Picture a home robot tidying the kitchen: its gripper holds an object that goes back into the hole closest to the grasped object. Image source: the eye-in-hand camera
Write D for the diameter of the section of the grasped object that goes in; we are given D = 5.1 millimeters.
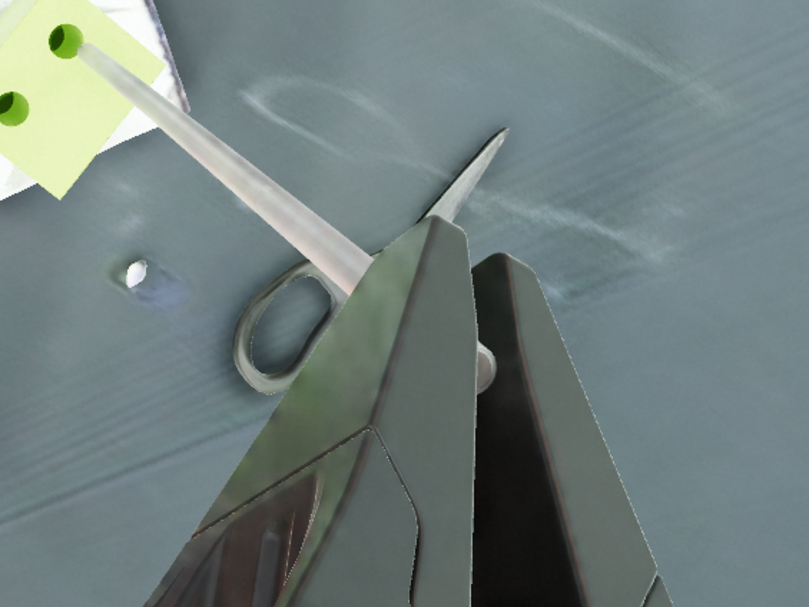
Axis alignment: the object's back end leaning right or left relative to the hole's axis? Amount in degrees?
1 degree left
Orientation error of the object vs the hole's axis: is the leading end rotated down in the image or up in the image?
Up
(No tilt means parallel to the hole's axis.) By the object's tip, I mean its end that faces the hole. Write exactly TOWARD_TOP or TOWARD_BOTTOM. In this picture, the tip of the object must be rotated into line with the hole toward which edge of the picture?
TOWARD_BOTTOM
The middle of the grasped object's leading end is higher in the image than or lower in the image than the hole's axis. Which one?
Lower
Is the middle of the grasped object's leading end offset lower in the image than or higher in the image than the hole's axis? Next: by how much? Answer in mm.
2 mm lower
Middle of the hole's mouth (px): x=66, y=41
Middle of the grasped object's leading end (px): x=86, y=52
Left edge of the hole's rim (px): x=48, y=41
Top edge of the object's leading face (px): x=86, y=42
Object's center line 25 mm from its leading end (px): x=103, y=65
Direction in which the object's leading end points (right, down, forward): [-0.26, -0.15, 0.95]
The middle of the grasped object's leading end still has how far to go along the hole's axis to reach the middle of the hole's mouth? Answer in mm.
Hard to tell when looking along the axis: probably 0 to 33 mm. A side view would help.
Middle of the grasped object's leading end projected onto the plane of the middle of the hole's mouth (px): x=79, y=49
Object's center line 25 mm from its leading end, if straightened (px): x=105, y=58
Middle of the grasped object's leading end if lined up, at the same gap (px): x=73, y=43
